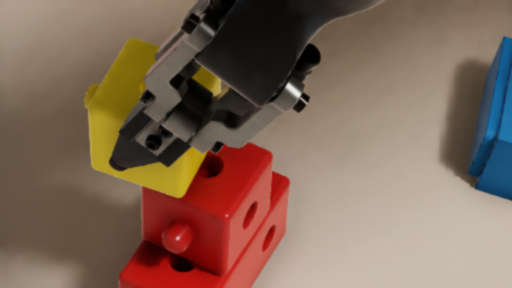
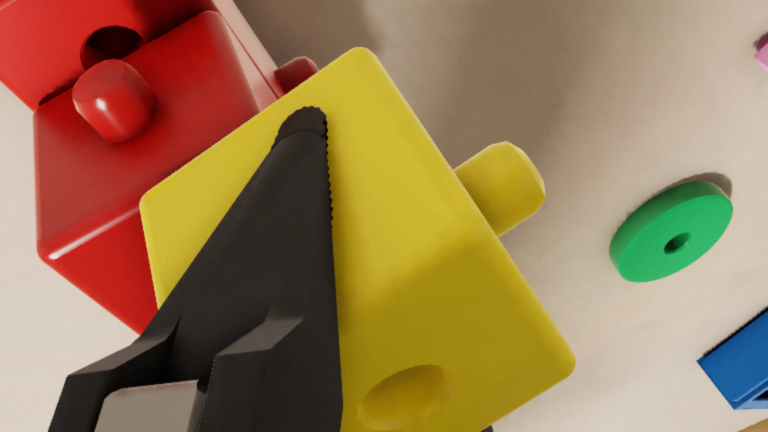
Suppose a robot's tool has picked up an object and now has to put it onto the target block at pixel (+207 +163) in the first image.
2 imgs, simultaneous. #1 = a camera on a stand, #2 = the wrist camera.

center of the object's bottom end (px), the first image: [156, 149]
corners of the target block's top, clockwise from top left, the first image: [188, 113], [273, 148], [227, 216], [141, 179]
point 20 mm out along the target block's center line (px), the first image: [208, 127]
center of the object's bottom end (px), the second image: [315, 193]
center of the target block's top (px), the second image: [218, 267]
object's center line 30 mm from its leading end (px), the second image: [390, 362]
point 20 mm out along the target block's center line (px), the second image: [249, 376]
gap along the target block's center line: 2 mm
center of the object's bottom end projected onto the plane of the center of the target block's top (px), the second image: [312, 186]
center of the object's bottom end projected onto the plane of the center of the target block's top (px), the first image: [156, 152]
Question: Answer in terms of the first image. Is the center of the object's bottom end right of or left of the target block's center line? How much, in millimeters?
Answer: left, 18 mm
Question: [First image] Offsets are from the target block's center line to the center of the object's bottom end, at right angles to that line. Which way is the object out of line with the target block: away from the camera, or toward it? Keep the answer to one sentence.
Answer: It is out of line away from the camera.
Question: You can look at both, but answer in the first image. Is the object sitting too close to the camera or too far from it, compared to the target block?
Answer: Too far
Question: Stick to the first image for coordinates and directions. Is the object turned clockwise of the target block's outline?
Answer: No.
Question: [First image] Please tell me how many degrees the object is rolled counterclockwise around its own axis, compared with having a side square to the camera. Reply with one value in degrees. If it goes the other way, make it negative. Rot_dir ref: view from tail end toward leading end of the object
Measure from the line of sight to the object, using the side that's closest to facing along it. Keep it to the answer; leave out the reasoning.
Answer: -25
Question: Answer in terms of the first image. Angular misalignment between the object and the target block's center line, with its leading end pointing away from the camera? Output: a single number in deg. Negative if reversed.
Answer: 1
